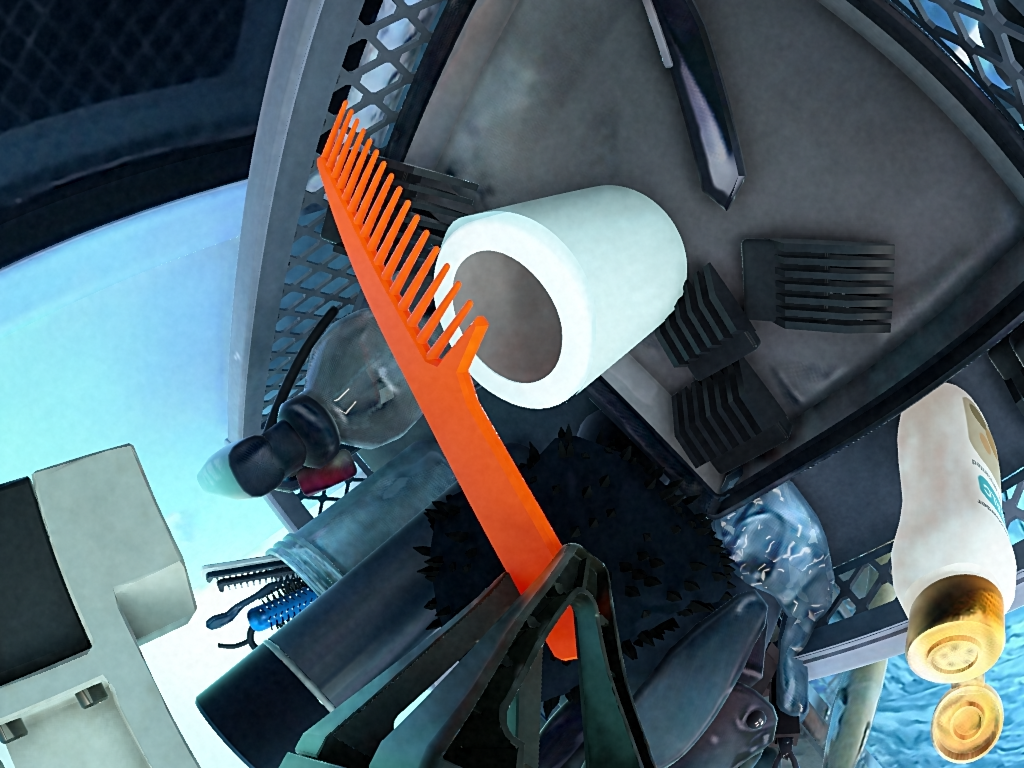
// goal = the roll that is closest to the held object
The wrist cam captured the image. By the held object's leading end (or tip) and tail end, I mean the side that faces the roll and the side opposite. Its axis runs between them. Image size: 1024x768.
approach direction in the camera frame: [0.60, -0.42, 0.68]

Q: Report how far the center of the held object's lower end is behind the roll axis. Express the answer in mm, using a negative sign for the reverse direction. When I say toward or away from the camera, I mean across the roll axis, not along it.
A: -2

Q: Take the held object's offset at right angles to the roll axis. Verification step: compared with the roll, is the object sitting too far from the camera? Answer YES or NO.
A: NO
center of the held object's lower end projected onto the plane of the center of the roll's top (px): x=496, y=305
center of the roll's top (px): x=500, y=320
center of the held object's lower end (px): x=438, y=335

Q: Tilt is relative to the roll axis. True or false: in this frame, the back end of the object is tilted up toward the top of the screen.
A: True
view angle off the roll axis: 44 degrees
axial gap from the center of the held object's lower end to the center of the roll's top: 27 mm

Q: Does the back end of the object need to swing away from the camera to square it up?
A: No
